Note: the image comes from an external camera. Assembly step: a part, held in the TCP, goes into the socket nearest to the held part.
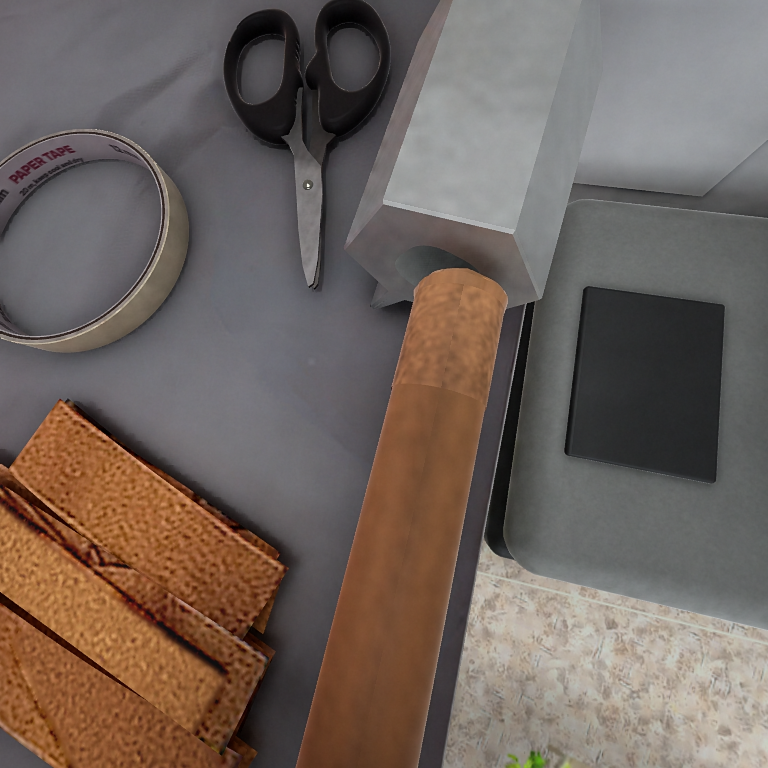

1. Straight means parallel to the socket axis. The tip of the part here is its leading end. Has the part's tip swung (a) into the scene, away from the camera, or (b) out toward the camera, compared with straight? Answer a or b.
a

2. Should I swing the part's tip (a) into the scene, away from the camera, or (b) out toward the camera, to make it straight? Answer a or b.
b

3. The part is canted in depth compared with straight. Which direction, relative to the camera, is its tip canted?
Away from the camera

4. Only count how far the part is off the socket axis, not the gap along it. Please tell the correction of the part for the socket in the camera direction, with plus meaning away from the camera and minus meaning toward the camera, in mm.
+6.6 mm

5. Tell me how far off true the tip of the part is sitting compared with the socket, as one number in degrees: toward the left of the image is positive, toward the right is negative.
4°

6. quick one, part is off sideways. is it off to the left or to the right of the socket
to the right

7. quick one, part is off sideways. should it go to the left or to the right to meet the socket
to the left

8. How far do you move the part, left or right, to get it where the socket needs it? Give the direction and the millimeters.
5.8 mm left
